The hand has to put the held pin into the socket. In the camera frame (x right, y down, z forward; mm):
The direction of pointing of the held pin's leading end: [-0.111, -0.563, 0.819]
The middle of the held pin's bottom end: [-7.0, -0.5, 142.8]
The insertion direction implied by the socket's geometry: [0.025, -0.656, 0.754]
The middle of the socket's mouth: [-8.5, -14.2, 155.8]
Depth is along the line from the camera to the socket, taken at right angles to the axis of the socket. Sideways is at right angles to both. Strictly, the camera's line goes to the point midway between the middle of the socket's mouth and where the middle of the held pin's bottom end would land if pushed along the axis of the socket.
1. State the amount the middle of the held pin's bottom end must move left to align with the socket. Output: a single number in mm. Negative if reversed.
2.2
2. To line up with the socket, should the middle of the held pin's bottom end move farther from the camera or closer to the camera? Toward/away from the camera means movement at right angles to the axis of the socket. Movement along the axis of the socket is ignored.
closer
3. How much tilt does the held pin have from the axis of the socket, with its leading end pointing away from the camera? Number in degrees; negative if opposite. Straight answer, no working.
7
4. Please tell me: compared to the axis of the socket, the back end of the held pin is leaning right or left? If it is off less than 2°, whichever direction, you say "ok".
right
